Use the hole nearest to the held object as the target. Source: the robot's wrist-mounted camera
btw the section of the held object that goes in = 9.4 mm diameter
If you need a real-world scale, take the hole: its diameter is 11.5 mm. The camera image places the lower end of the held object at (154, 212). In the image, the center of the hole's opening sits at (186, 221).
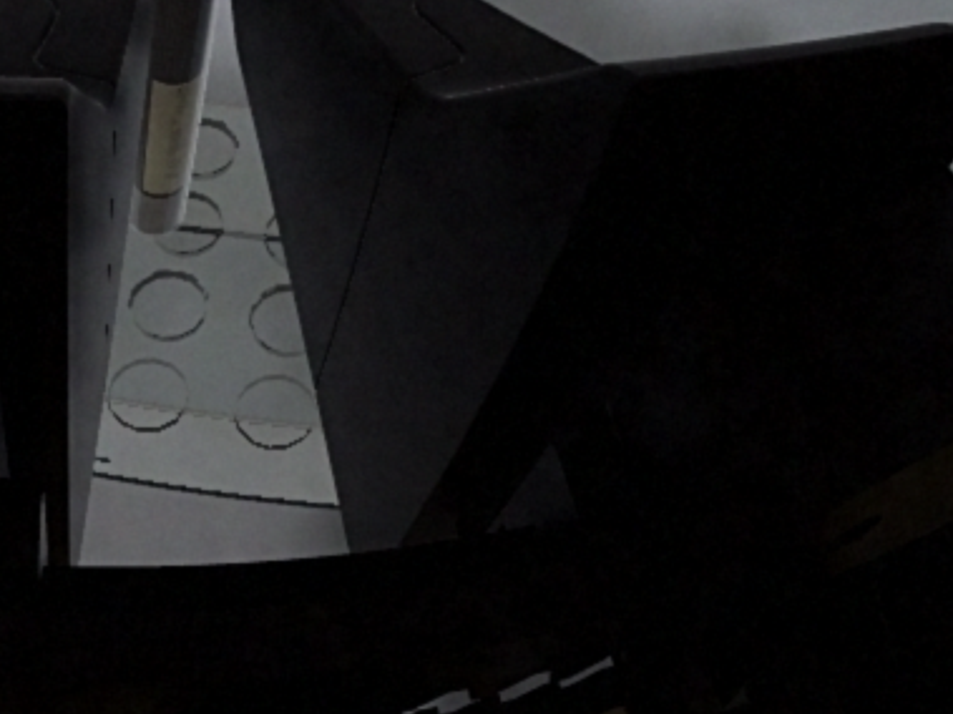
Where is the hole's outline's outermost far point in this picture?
(183, 191)
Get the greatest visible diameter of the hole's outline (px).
71 px
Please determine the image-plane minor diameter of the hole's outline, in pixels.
59 px
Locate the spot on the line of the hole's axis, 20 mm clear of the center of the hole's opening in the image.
(182, 154)
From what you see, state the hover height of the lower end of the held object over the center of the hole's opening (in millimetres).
2 mm
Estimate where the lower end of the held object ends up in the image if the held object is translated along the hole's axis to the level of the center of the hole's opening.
(155, 218)
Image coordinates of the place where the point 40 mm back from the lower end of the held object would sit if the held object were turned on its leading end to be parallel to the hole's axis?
(137, 58)
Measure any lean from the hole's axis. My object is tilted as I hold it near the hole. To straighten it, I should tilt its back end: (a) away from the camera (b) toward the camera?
a
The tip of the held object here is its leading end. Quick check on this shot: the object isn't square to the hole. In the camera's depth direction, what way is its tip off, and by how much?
Away from the camera, 2°
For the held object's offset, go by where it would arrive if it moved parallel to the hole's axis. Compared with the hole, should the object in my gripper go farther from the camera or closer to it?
It should go closer to the camera.
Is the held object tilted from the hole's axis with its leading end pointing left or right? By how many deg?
left, 6°
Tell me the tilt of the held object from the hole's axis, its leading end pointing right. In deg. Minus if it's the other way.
-6
